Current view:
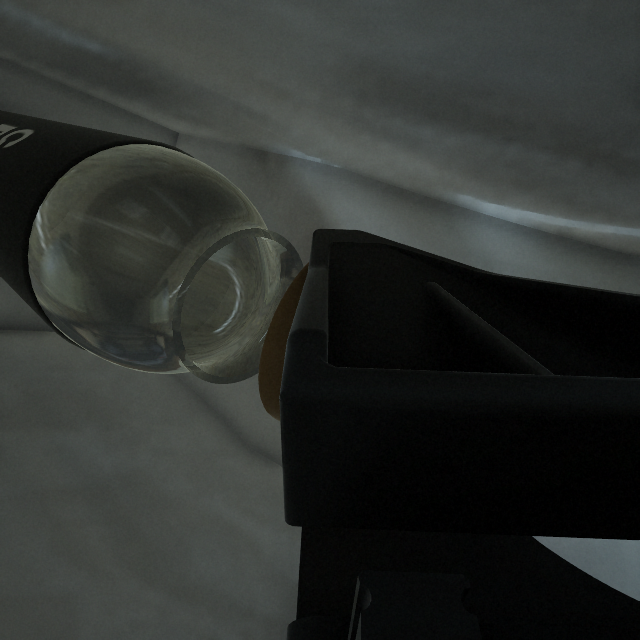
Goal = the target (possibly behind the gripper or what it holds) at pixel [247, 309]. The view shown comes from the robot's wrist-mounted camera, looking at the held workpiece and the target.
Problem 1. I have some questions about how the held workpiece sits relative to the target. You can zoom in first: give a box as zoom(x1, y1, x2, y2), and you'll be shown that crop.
zoom(30, 150, 390, 510)
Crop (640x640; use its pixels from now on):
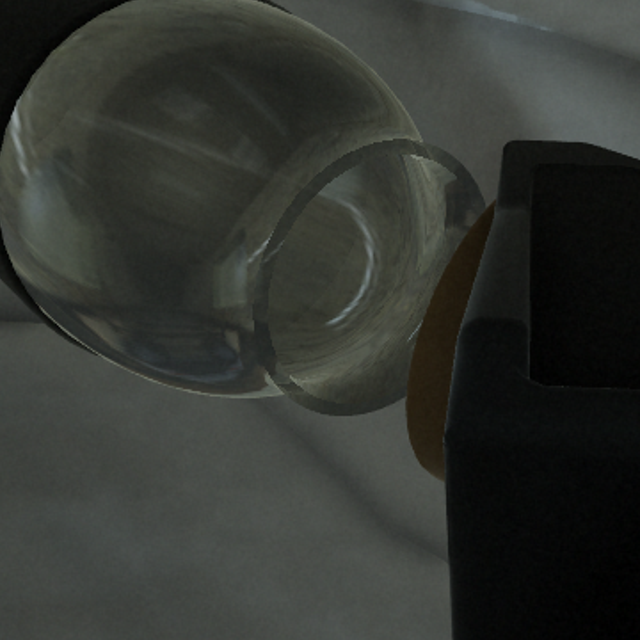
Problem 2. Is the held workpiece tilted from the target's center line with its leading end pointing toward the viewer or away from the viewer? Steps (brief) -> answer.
If it were straight, the held workpiece would be seen about 52° from end-on
It's seen about 64° from end-on
Its rear end leans 64 - 52 = 12° away from the viewer, so its leading end points toward the viewer
Final answer: Toward
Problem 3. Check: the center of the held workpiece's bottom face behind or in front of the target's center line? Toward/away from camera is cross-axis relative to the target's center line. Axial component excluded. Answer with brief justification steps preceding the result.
Leading end at (511, 324), target at (386, 284)
Gap along the axis ≈ 8.7 mm
Pushed straight on, it lands at (472, 304)
Its miss has a component of 85.2 px away from the viewer
Scale that way ≈ 4.59 px/mm
Offset = 85.2 / 4.59 = 18.6 mm
Final answer: Behind
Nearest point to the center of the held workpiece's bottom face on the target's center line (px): (426, 305)
